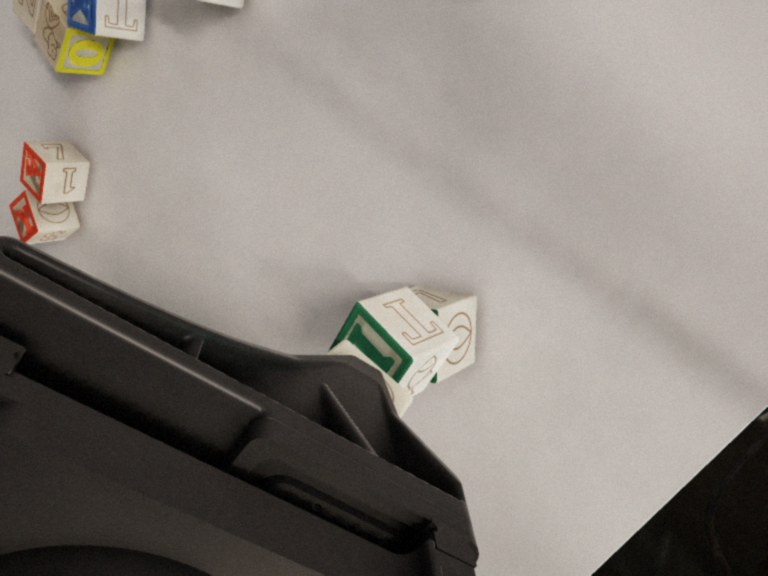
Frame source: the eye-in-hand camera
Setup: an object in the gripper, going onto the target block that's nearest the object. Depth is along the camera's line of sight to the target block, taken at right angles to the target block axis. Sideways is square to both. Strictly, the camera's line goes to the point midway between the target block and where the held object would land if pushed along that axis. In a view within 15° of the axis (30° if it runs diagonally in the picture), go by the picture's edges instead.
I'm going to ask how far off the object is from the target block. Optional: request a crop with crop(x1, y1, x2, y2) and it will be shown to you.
crop(170, 210, 490, 530)
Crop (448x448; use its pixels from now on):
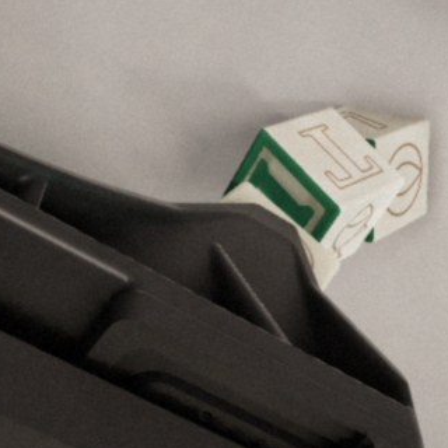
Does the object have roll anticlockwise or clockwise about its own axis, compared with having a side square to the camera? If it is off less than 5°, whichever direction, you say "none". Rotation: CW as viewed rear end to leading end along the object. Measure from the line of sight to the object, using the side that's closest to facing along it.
none
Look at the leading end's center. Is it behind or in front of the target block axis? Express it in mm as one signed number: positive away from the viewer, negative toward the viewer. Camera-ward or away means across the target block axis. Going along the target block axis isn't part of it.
-0.3
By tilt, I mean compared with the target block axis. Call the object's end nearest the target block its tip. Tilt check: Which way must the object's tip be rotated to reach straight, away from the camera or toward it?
The tip must be rotated 20° toward the camera.
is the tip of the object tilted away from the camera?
yes
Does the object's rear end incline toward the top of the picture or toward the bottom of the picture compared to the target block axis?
down
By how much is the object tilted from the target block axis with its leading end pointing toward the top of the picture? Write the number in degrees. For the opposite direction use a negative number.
9
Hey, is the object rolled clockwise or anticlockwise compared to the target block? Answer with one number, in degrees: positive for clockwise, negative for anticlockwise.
3
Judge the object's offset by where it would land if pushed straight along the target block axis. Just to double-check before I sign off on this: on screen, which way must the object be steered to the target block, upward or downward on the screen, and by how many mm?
Upward, 10.2 mm
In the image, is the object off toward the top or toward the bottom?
Bottom
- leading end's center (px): [258, 263]
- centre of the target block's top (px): [273, 209]
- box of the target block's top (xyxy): [213, 126, 342, 291]
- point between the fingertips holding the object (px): [226, 269]
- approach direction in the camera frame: [0.61, -0.19, 0.77]
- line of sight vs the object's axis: 28°
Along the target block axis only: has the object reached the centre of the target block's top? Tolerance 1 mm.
no
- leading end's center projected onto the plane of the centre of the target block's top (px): [291, 246]
